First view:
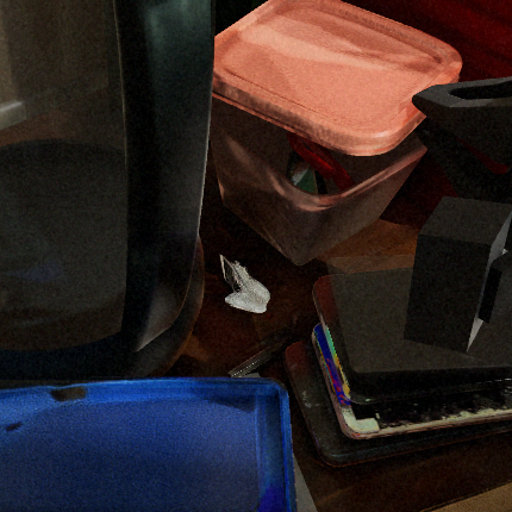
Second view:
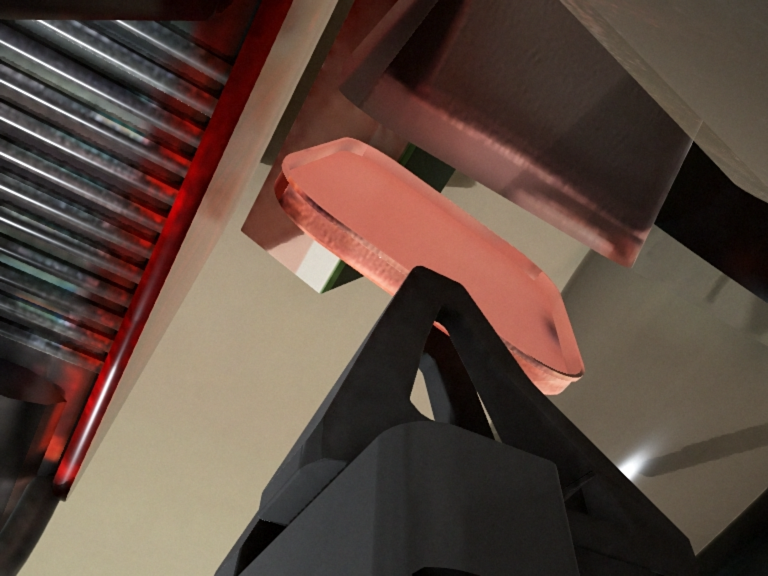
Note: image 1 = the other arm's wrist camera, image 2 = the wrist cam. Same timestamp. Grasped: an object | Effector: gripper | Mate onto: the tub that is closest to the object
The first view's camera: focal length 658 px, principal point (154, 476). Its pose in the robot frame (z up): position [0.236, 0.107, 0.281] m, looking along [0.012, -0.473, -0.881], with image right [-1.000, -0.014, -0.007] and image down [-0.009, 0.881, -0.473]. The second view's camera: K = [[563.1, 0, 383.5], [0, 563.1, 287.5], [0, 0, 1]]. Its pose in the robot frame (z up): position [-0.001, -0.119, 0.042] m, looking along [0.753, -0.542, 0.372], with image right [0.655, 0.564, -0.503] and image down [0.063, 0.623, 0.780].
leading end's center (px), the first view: (326, 74)
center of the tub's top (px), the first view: (319, 117)
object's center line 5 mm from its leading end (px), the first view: (329, 63)
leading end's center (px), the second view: (447, 235)
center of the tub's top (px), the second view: (472, 152)
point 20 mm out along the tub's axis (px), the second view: (439, 203)
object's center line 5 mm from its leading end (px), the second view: (438, 246)
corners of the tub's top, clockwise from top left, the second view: (343, 57), (545, 180), (656, 287), (333, 97)
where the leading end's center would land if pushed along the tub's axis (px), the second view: (493, 166)
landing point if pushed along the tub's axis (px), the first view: (315, 126)
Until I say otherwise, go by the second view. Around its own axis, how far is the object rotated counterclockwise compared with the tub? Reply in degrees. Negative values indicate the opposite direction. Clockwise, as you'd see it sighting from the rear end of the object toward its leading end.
15.0
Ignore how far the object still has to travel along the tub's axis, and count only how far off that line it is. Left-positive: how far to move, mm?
8 mm
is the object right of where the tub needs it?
yes
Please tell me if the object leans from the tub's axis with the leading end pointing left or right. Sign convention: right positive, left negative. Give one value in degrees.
3.3
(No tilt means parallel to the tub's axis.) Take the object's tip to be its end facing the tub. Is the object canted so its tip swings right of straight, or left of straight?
Right
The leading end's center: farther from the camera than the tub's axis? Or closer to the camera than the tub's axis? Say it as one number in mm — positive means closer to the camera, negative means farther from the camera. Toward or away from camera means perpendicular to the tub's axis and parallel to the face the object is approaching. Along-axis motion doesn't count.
1
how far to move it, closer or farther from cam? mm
farther, 1 mm
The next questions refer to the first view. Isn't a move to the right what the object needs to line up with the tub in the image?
Yes
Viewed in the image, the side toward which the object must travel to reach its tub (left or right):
Right
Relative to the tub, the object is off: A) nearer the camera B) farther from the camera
A
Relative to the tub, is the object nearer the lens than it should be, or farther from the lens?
Nearer
